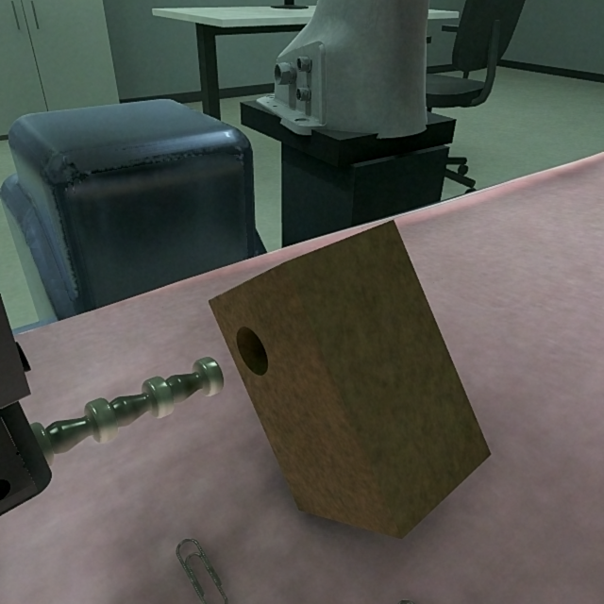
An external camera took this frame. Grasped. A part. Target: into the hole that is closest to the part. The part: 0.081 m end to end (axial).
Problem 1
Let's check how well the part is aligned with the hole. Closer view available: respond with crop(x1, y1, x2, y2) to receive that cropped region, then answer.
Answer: crop(70, 280, 320, 530)
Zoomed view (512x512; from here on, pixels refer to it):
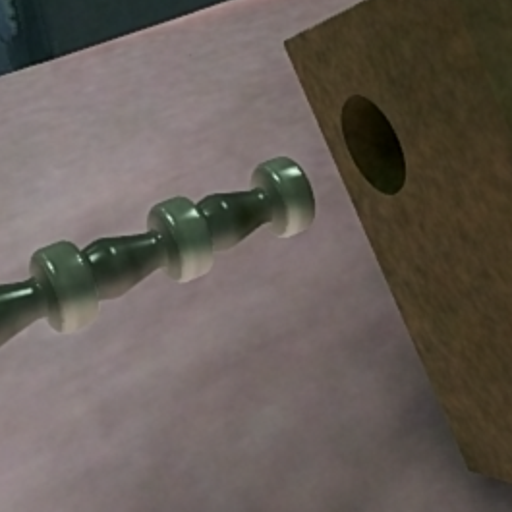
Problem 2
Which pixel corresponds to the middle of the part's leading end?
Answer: (297, 190)
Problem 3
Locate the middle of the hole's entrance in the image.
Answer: (372, 145)
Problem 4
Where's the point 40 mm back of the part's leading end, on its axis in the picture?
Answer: (26, 300)
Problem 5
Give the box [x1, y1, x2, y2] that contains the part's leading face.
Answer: [276, 154, 318, 227]
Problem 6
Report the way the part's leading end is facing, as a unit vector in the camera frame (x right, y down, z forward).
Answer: [0.75, -0.26, 0.60]
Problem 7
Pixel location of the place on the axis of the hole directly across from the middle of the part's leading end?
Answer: (289, 186)
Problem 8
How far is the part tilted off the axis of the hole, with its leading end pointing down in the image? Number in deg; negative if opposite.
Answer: 4
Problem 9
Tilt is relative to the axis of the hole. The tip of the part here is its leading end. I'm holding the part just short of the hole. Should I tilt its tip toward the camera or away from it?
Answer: Toward the camera.
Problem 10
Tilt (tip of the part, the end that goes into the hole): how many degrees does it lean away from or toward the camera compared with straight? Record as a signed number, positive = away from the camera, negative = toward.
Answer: 3°
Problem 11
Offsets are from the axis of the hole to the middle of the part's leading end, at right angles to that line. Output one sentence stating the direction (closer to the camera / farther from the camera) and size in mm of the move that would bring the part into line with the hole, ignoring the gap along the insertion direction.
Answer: Move it 2 mm farther from the camera.
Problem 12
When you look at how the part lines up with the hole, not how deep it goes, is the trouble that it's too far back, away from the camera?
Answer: No
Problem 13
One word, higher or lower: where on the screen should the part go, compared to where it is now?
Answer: higher
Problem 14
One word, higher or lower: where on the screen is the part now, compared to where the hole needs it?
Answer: lower
